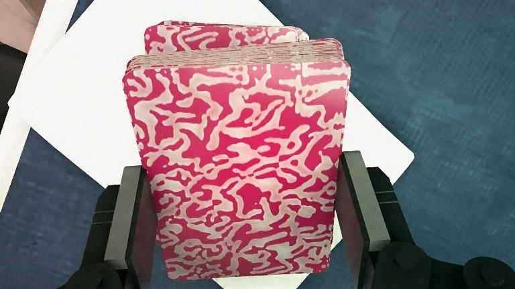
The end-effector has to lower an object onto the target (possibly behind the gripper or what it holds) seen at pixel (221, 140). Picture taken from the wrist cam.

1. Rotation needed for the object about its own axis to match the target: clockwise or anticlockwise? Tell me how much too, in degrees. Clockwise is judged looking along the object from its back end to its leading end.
6 degrees clockwise
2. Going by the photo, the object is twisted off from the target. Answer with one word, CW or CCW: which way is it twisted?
CCW
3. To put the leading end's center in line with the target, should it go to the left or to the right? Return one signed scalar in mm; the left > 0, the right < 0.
8.6
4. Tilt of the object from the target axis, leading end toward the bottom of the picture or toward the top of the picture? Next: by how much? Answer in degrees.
25 degrees up
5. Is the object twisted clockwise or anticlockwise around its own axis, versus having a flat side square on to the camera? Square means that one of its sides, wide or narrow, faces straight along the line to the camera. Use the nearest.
anticlockwise
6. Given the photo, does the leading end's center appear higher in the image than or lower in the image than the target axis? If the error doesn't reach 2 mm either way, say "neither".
neither
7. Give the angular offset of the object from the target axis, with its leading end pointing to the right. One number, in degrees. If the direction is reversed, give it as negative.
-1
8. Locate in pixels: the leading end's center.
(246, 167)
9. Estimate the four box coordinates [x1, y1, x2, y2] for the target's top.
[142, 25, 299, 244]
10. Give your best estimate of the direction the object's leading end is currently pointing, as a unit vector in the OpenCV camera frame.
[-0.05, -0.63, 0.77]
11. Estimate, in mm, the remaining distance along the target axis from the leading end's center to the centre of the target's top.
Hard to tell from nearly end-on: about 20 to 41 mm. A look from the side would help.
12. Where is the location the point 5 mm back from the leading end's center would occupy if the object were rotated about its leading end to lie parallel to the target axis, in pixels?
(246, 171)
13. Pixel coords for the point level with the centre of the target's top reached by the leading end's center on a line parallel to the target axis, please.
(243, 139)
